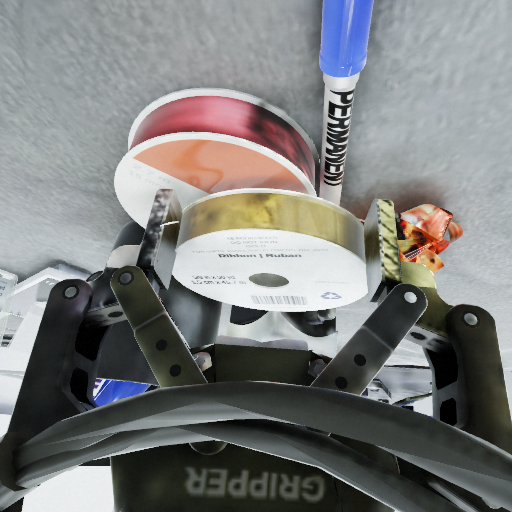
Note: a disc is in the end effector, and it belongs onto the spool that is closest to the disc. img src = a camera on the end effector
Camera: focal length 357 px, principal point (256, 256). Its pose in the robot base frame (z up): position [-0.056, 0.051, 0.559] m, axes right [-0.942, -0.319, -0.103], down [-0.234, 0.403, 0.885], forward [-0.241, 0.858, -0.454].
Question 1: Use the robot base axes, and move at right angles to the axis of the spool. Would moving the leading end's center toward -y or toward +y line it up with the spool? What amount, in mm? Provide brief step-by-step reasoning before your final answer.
Move to the right ≈ -29.1 mm, along [-0.97, -0.23, 0.00]
Move away from the viewer ≈ -14.7 mm, along [-0.23, 0.97, 0.00]
y: -29.1 × -0.23 + -14.7 × 0.97 = -7.6 mm
Answer: -y, 7.6 mm

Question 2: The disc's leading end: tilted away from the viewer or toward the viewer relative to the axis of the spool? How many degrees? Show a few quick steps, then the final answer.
If it were straight, the disc would be seen about 61° from end-on
It's seen about 62° from end-on
Its rear end leans 62 - 61 = 1° away from the viewer, so its leading end points toward the viewer
Answer: Toward, 1°

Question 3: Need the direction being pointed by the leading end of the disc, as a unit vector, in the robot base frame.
[0.01, -0.03, -1.00]

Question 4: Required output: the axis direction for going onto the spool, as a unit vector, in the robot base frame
[0.00, 0.00, -1.00]

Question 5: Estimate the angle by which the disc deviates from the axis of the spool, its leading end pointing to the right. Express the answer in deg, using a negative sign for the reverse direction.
0

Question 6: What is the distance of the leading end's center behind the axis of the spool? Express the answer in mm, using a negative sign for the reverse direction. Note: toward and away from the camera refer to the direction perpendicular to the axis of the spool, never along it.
+14.7

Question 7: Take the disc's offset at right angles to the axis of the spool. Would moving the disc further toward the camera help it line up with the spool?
Yes

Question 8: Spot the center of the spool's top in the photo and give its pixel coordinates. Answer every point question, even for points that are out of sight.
(217, 211)

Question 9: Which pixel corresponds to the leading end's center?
(270, 244)

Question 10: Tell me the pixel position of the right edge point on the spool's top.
(316, 225)

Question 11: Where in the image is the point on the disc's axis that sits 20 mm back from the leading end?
(266, 279)

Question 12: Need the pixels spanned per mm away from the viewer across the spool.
1.1

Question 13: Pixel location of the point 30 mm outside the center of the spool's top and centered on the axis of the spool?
(207, 265)

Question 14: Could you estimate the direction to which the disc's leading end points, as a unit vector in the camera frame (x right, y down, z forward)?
[0.10, -0.90, 0.43]

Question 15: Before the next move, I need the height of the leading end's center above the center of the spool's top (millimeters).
6.3 mm

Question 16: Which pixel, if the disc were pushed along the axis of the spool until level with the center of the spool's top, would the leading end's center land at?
(271, 234)
